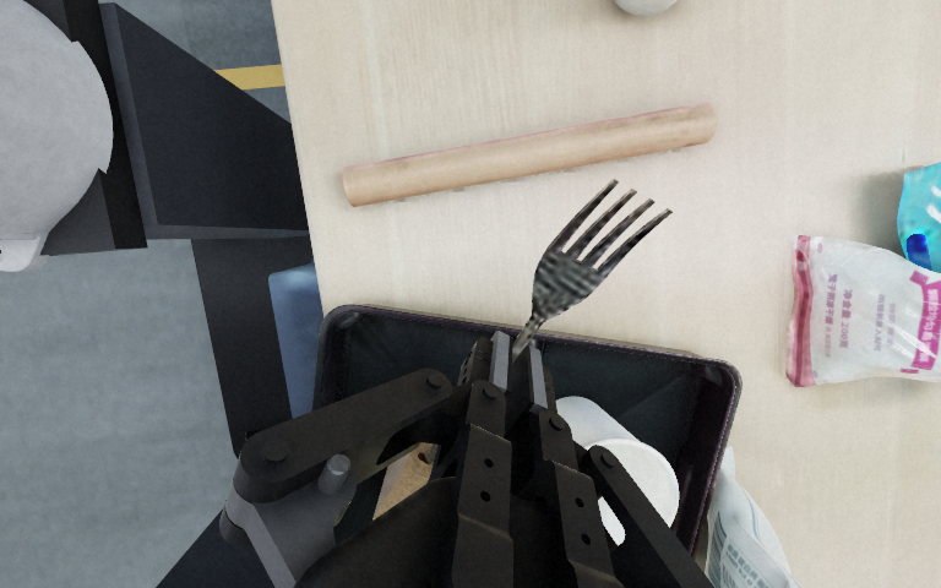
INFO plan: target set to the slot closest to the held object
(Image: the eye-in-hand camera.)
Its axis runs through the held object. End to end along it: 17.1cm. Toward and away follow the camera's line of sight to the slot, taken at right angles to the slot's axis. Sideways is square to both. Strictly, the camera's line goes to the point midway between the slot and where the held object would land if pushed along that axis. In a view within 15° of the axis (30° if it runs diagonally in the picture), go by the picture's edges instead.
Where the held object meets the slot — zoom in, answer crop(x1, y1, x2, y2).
crop(370, 390, 500, 520)
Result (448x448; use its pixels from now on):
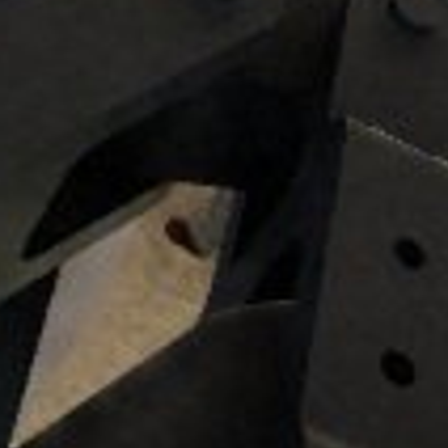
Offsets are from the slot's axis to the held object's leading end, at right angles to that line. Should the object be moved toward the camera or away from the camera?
away from the camera
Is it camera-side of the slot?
Yes.
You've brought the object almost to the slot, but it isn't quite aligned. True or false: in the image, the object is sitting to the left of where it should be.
False
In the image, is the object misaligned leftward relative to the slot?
No
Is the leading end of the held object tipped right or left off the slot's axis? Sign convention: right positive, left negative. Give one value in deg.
-2
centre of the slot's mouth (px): (199, 242)
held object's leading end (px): (206, 251)
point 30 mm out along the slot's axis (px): (270, 139)
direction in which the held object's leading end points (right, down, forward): [-0.43, 0.72, 0.55]
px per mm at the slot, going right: 6.4
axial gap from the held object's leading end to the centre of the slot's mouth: 2 mm
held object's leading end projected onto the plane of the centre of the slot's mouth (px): (202, 258)
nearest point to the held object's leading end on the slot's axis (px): (204, 236)
